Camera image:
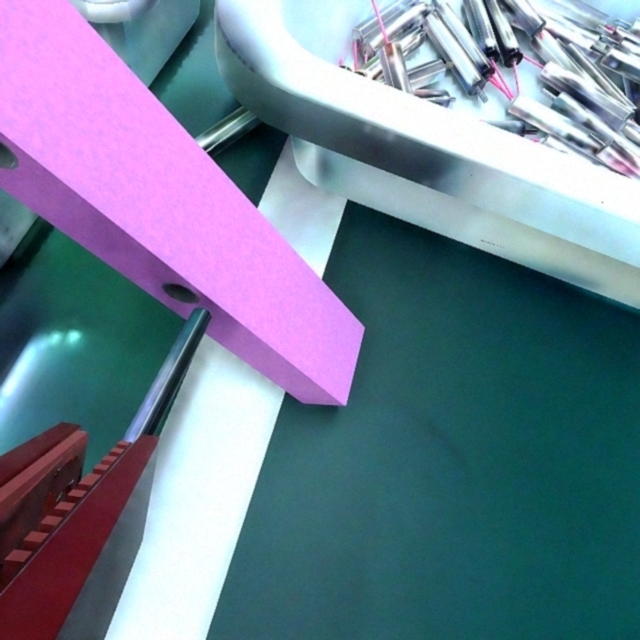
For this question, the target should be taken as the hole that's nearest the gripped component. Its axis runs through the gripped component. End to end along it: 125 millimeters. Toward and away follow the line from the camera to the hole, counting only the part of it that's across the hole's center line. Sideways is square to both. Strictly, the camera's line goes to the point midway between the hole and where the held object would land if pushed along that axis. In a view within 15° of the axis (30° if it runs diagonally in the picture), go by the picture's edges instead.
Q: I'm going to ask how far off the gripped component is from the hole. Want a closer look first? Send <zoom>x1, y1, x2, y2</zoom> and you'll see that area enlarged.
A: <zoom>100, 250, 260, 410</zoom>
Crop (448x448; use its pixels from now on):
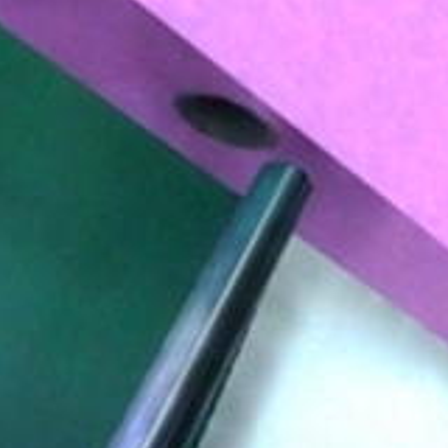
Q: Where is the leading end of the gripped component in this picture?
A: x=290, y=172
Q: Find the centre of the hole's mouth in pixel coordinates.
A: x=226, y=122
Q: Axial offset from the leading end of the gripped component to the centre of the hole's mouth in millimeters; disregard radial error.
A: 3 mm
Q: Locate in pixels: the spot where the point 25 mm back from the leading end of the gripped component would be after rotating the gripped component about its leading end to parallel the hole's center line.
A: x=189, y=413
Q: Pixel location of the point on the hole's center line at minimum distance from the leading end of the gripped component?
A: x=214, y=149
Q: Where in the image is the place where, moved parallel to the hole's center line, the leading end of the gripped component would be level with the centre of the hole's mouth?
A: x=302, y=145
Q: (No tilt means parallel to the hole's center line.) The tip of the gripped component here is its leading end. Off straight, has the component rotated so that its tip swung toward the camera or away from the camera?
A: Away from the camera
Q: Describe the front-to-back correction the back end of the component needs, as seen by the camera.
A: Leaning away from the camera
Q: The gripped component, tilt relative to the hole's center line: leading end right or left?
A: right
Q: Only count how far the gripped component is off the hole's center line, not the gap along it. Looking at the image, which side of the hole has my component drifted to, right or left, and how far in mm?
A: Right, 7 mm
